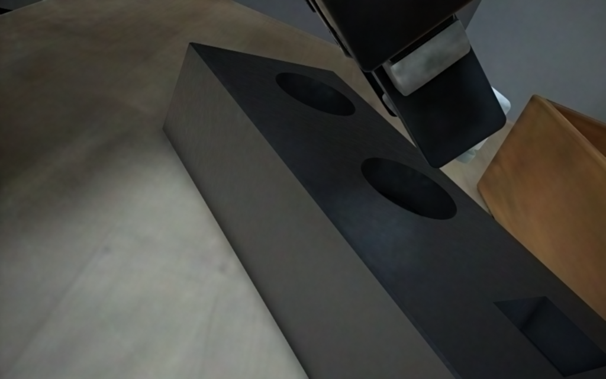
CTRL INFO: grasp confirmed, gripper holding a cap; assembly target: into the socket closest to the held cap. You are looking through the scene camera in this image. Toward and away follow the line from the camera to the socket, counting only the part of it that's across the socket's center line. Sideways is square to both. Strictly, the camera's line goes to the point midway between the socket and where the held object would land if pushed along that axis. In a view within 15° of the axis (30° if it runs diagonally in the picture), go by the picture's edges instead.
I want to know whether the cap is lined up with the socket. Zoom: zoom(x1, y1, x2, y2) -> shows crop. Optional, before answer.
zoom(270, 0, 540, 270)
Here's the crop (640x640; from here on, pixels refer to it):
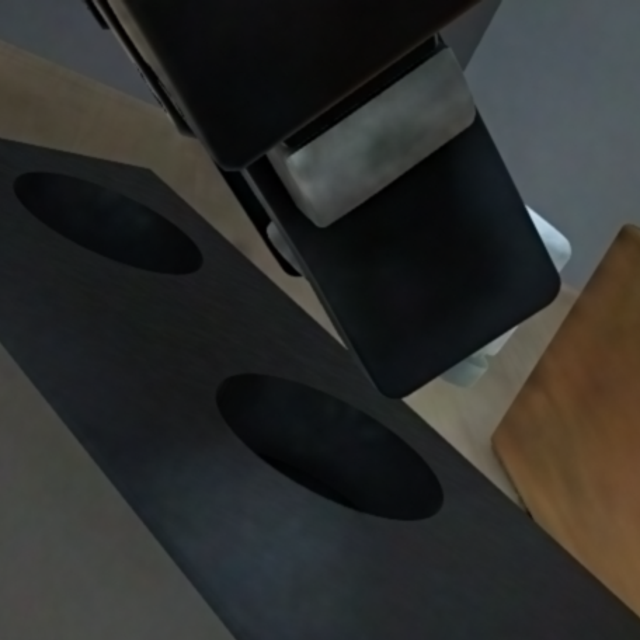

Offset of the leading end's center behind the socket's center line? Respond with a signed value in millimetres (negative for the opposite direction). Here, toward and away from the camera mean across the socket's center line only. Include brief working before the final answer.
Leading end at (368, 307), socket at (329, 443)
Gap along the axis ≈ 18.6 mm
Pushed straight in, it lands at (297, 436)
Its miss has a component of 9.5 px toward the viewer
Scale that way ≈ 3.07 px/mm
Offset = 9.5 / 3.07 = 3.1 mm
=> -3.1

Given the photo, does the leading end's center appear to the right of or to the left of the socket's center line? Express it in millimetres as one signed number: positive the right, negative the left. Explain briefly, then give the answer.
Leading end at (368, 307), socket at (329, 443)
Gap along the axis ≈ 18.6 mm
Pushed straight in, it lands at (297, 436)
Its miss has a component of 31.8 px to the left
Scale that way ≈ 8.16 px/mm
Offset = 31.8 / 8.16 = 3.9 mm
=> -3.9

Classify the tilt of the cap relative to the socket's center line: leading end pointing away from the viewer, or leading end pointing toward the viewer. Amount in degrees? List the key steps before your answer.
If it were straight, the cap would be seen about 73° from end-on
It's seen about 82° from end-on
Its rear end leans 82 - 73 = 9° away from the viewer, so its leading end points toward the viewer
=> 9 degrees toward
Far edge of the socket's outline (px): (350, 404)
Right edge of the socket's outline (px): (442, 504)
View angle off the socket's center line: 68 degrees
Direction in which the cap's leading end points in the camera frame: [-0.57, 0.75, 0.33]
